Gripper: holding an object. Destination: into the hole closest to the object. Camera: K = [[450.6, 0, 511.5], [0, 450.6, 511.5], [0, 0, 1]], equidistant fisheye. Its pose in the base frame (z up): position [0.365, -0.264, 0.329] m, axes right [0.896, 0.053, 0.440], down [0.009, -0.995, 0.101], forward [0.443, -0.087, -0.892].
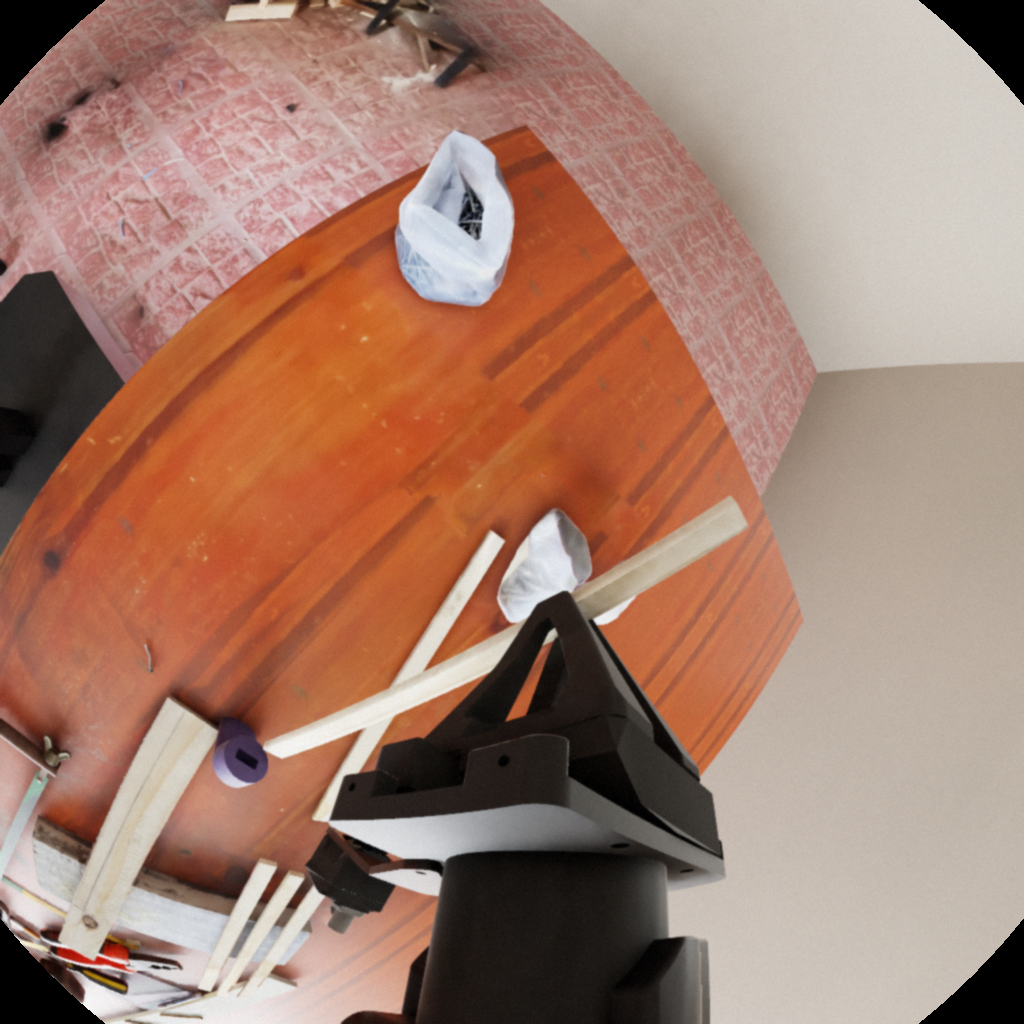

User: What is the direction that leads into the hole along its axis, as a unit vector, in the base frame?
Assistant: [-0.55, -0.61, -0.57]
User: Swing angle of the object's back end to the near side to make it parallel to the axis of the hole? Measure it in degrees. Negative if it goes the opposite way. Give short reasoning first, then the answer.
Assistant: If it were straight, the object would be seen about 30° from end-on
It's seen about 30° from end-on
Its back end leans 30 - 30 = 0°
Final answer: 0
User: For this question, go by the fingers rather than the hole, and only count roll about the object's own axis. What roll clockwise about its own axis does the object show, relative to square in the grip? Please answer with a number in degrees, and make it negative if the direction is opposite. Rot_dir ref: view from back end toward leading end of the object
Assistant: -7
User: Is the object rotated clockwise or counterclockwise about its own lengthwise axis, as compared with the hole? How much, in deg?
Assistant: Counterclockwise, 7°
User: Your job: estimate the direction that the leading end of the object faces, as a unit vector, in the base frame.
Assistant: [-0.57, -0.59, -0.57]
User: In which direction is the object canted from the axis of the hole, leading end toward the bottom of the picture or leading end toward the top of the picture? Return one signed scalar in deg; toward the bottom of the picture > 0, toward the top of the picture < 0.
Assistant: -1
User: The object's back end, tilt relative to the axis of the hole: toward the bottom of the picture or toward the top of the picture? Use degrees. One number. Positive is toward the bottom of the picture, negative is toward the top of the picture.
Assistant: 1
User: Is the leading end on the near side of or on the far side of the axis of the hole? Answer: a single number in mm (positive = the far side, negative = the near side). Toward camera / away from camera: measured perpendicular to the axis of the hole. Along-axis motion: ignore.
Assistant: 17.1
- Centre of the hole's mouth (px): (246, 759)
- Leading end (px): (273, 750)
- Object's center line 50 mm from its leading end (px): (309, 735)
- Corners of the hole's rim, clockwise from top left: (238, 747), (258, 760), (255, 770), (234, 757)
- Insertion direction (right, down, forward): [-0.78, 0.54, 0.31]
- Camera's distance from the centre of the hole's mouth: 33.4 cm
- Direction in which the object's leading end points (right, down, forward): [-0.79, 0.52, 0.31]
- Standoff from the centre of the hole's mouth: 10.4 mm
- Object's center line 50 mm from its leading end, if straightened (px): (308, 734)
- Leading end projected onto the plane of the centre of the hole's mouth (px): (266, 753)
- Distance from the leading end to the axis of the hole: 17.2 mm
